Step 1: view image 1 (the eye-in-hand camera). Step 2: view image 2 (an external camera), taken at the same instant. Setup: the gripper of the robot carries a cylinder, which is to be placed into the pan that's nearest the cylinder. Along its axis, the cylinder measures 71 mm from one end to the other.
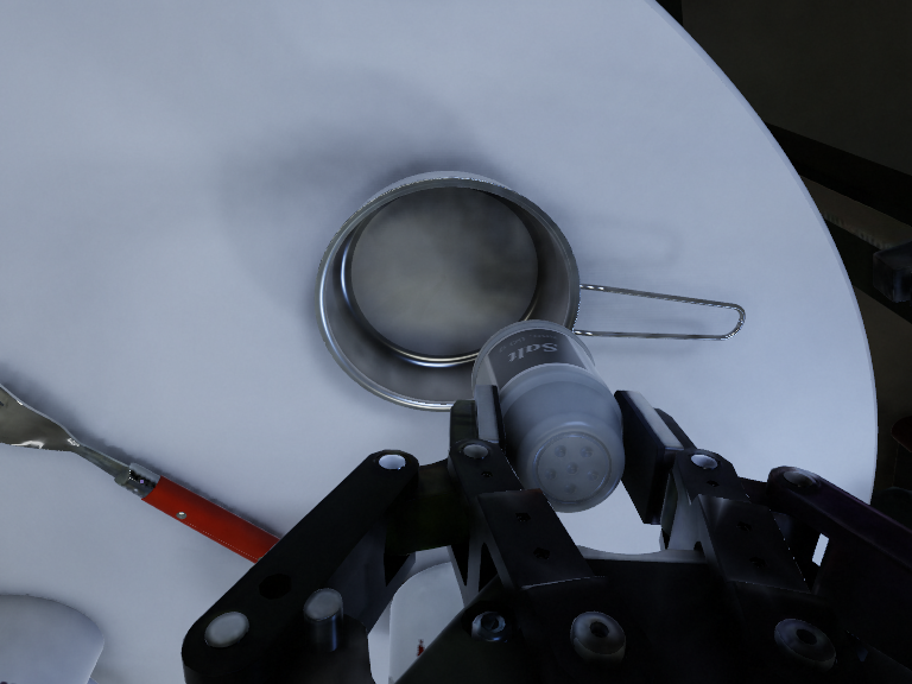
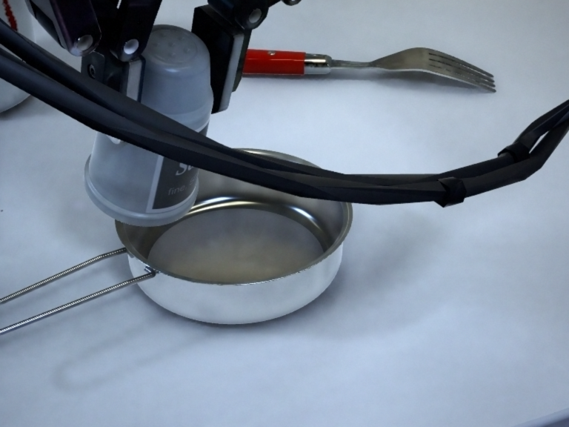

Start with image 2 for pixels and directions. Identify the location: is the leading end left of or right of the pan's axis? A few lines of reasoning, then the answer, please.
Leading end at (140, 185), pan at (234, 209)
Gap along the axis ≈ 15.1 mm
Pushed straight in, it lands at (143, 215)
Its miss has a component of 90.9 px left
Scale that way ≈ 2.43 px/mm
Offset = 90.9 / 2.43 = 37.4 mm
Final answer: Left
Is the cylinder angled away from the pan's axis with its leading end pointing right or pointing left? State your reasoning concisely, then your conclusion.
Leading end at (140, 185)
50 mm back along its center line: (161, 91)
If it were straight, that would be at (128, 73)
The difference has a component of 32.4 px right
At about 2.73 px/mm, that's 32.4 / 2.73 = 11.9 mm
Its rear end leans asin(11.9 / 50) = 14° that way, so its leading end points left
Final answer: Left
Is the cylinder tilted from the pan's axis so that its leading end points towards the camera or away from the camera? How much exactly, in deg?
Away, 13°
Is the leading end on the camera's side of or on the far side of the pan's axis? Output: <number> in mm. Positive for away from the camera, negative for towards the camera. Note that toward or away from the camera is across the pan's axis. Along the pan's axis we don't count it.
-0.2
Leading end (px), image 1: (532, 378)
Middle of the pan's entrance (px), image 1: (449, 309)
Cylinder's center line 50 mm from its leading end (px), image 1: (556, 433)
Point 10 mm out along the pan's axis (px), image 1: (451, 323)
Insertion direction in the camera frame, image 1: [-0.07, -0.54, 0.84]
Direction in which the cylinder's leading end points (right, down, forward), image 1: [-0.01, -0.25, 0.97]
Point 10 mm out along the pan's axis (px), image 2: (233, 189)
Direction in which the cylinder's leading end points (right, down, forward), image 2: [-0.26, 0.67, 0.70]
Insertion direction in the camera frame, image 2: [0.00, 0.82, 0.58]
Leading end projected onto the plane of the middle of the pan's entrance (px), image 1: (525, 356)
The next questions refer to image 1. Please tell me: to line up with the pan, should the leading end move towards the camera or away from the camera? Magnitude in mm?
Towards, 28.3 mm
